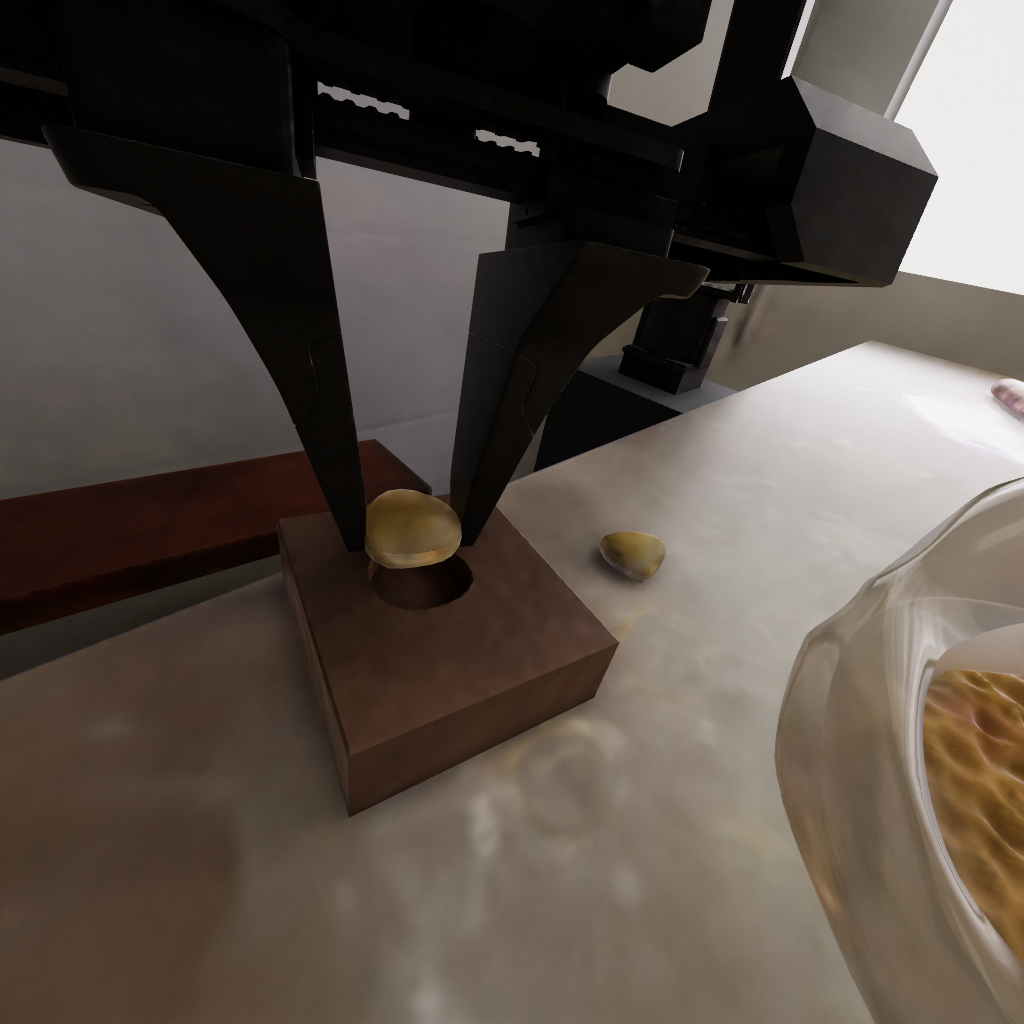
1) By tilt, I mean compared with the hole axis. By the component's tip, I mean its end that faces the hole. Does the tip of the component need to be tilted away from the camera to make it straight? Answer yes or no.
yes
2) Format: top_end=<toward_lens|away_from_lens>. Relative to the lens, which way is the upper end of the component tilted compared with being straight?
top_end=away_from_lens
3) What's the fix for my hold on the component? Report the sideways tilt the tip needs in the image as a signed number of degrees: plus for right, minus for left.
-2°
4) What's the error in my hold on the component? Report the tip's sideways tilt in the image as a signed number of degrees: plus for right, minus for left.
2°
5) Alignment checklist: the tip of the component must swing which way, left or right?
left
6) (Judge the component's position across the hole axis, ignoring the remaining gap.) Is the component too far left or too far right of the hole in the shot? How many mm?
Left, 3.5 mm
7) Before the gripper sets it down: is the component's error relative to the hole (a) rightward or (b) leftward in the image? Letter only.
b
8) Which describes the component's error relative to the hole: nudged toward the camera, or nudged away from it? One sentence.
It's nudged away from the camera.
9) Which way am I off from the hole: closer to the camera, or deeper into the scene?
Deeper into the scene.
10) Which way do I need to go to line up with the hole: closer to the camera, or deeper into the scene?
Closer to the camera.
